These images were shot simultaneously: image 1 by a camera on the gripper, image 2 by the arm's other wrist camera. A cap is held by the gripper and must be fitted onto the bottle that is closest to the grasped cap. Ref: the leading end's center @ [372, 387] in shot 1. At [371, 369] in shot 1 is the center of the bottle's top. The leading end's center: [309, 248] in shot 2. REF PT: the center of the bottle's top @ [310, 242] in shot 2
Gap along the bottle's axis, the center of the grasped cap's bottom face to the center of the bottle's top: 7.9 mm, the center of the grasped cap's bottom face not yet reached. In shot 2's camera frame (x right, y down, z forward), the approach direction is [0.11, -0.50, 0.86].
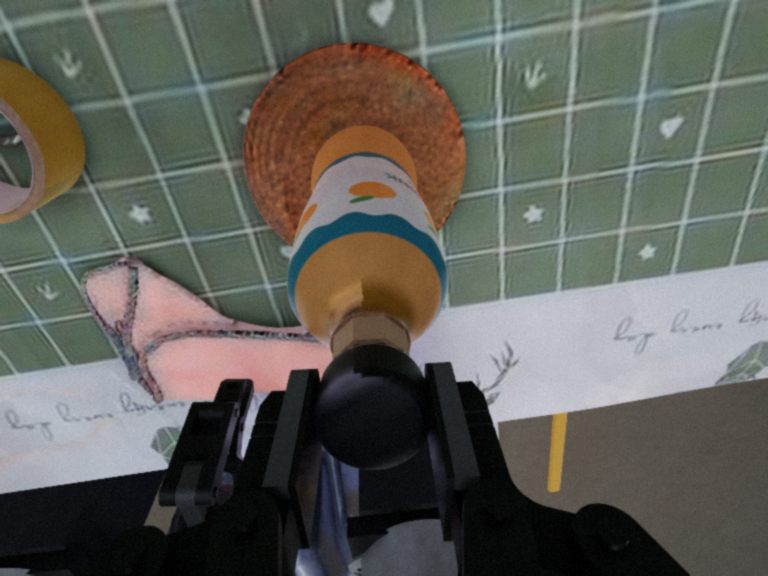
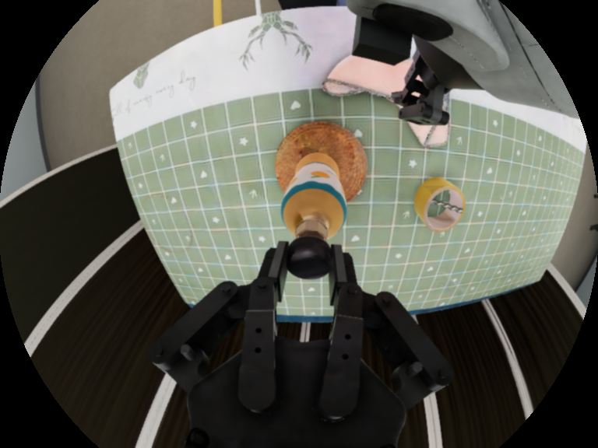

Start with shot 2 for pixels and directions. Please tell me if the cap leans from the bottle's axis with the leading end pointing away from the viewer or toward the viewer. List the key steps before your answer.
If it were straight, the cap would be seen about 37° from end-on
It's seen about 50° from end-on
Its tail end leans 50 - 37 = 13° away from the viewer, so its leading end points toward the viewer
So: toward
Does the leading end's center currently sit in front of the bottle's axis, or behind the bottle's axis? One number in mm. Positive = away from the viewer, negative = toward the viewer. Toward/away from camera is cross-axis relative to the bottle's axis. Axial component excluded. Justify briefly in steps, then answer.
Shot 2: leading end at [309, 248], bottle at [310, 242]
Shot 1: leading end at [372, 387], bottle at [371, 369]
Let g be the gap along the axis, d the offset away from shot 2's camera, and s the offset to the right in shot 2
s ≈ -0.2 mm
In shot 2 it looks 4.7 mm out along the axis: 0.57 g + 0.82 d = 4.7
In shot 1 it looks 5.1 mm out along the axis: 0.67 g - 0.74 d = 5.1
Solving: g = 7.9 mm, d = 0.2 mm
So: 0.2
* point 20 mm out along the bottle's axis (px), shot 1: [373, 421]
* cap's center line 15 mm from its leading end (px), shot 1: [373, 419]
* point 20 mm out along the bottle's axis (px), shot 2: [309, 259]
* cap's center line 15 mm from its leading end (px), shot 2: [308, 265]
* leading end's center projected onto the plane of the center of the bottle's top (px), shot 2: [310, 242]
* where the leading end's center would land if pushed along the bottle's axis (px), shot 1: [372, 369]
